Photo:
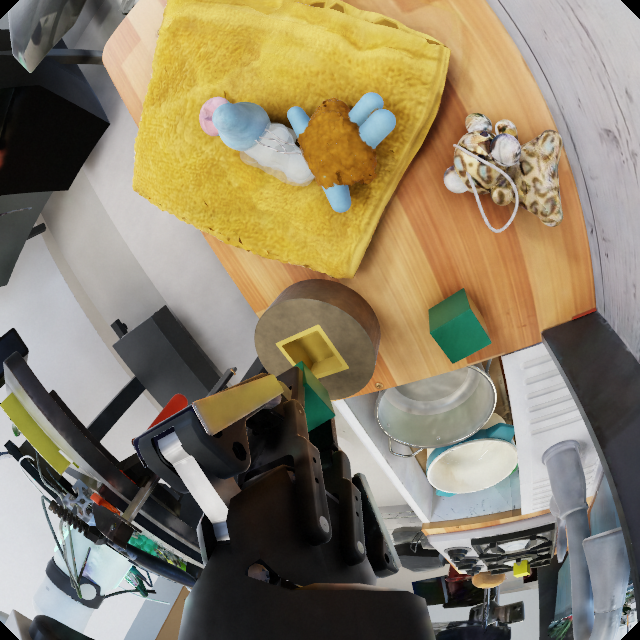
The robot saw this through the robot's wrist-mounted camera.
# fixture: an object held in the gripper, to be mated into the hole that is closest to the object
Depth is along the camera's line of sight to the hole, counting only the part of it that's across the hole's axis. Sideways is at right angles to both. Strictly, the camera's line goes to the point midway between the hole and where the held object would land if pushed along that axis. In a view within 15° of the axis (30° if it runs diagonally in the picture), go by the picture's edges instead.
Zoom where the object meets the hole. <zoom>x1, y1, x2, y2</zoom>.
<zoom>240, 300, 370, 430</zoom>
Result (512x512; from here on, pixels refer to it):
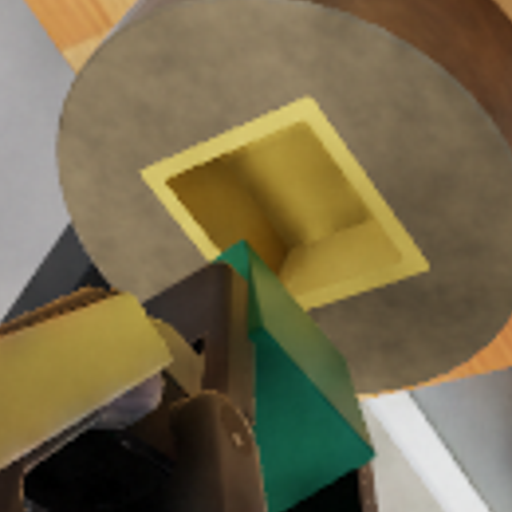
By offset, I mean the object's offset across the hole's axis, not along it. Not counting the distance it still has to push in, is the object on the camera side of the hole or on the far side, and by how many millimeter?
On the far side, 10.3 mm.
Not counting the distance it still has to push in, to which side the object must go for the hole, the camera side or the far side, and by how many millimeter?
To the camera side, 10.3 mm.
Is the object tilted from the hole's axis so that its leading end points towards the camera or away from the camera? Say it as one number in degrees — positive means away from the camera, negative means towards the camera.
23
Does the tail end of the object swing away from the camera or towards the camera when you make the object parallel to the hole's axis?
away
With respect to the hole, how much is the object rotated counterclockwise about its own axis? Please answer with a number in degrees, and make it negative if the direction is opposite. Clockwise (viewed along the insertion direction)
2
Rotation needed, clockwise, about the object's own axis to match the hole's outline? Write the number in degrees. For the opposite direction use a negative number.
2
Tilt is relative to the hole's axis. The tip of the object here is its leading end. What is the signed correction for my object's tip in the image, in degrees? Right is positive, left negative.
16°
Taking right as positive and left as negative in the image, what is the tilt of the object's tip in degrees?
-16°
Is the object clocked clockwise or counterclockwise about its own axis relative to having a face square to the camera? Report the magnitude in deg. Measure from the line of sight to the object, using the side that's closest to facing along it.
30° counterclockwise
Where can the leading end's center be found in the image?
x=224, y=348
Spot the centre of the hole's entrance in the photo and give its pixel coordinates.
x=282, y=220
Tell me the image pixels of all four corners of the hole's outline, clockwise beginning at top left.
x=162, y=179, x=304, y=118, x=406, y=260, x=263, y=308
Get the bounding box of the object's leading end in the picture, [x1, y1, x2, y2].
[99, 236, 346, 449]
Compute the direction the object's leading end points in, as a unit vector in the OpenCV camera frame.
[-0.14, -0.30, 0.94]
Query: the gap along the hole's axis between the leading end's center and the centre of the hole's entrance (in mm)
23.3
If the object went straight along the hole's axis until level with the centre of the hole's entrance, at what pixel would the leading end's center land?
x=267, y=259
